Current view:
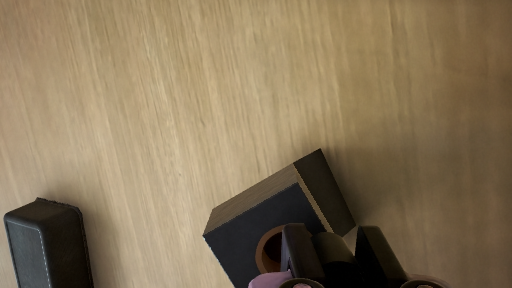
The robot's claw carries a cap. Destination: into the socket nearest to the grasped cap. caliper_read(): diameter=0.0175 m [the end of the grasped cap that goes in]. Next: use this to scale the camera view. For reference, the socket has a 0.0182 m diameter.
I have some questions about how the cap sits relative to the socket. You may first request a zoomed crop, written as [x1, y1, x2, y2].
[190, 78, 400, 288]
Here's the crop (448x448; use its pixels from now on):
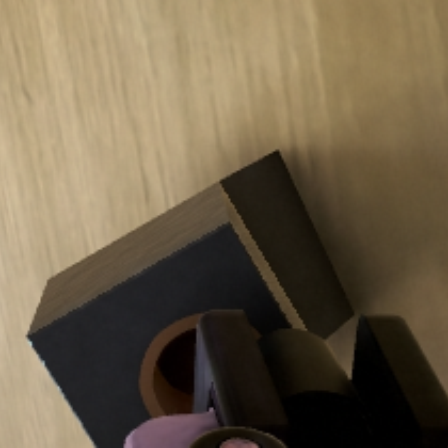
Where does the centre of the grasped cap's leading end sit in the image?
[287, 373]
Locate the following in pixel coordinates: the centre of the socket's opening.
[209, 380]
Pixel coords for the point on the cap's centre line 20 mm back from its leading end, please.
[310, 441]
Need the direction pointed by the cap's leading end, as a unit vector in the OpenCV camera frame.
[-0.04, -0.28, 0.96]
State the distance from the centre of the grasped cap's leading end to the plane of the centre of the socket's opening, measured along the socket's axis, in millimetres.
8 mm
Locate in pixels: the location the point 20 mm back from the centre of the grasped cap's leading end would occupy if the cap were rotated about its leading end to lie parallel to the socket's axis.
[303, 423]
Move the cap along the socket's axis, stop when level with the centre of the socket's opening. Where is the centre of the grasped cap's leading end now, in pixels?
[282, 356]
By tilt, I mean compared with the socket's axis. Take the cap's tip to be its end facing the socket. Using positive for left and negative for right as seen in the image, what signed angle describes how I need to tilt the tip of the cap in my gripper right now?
-2°
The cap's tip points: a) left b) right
a
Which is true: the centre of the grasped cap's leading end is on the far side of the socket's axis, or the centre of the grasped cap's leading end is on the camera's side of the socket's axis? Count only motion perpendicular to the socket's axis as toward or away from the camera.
camera's side
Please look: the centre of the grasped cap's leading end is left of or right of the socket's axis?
right
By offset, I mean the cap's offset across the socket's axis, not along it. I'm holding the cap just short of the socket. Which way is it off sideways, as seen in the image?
Right.
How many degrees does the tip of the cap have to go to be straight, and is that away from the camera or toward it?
8°, away from the camera
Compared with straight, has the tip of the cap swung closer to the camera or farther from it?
closer
